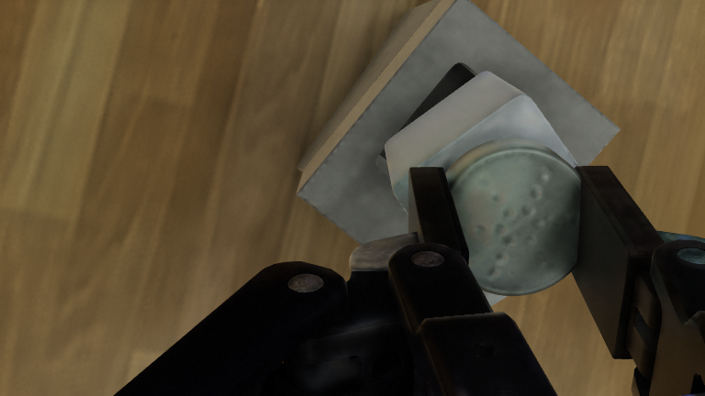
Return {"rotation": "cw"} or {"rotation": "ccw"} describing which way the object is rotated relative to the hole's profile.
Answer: {"rotation": "cw"}
